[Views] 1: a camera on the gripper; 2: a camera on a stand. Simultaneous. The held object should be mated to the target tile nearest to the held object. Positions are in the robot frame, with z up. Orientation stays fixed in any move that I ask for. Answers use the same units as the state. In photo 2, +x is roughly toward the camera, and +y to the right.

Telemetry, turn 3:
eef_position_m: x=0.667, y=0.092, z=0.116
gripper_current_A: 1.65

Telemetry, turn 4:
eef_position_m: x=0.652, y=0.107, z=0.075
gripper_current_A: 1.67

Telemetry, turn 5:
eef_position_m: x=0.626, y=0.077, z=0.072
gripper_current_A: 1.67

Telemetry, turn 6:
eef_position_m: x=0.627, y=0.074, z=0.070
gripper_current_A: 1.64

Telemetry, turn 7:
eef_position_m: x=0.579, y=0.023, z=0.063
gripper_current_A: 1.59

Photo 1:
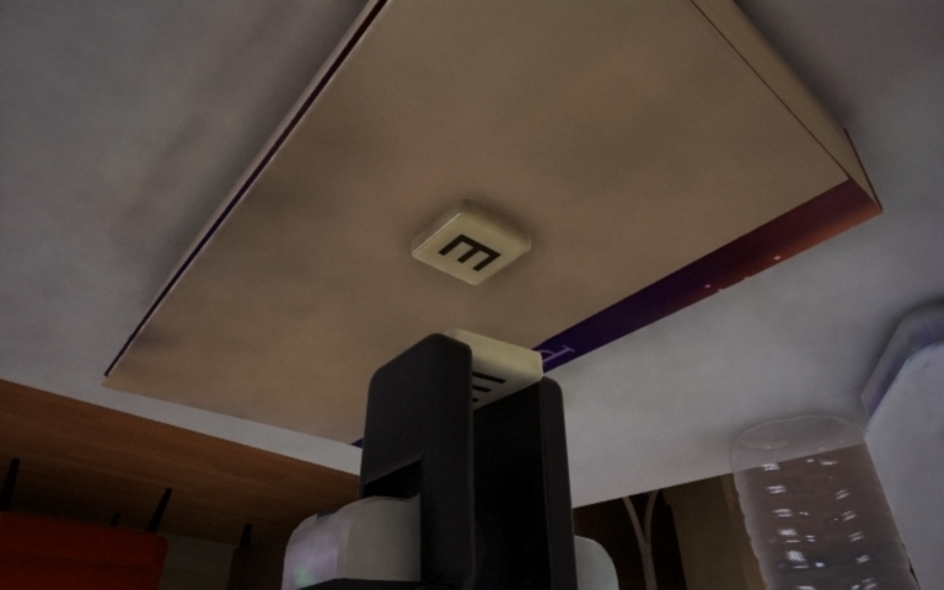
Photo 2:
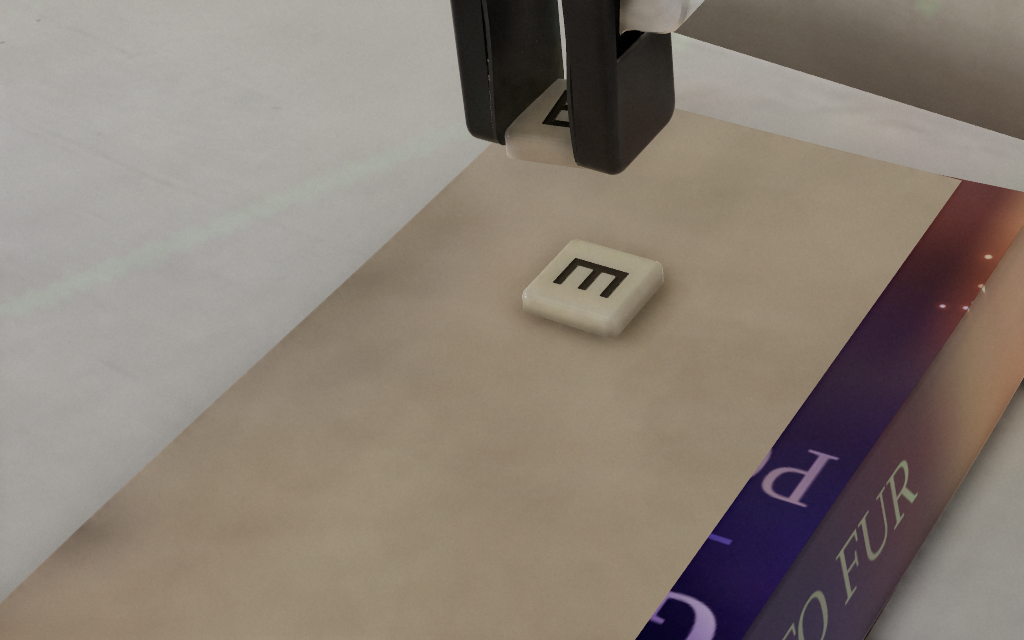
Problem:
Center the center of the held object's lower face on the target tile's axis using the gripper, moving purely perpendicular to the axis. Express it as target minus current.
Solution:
x=0.003, y=0.000, z=0.000
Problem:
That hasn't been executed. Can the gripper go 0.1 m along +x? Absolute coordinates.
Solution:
x=0.679, y=0.023, z=0.063
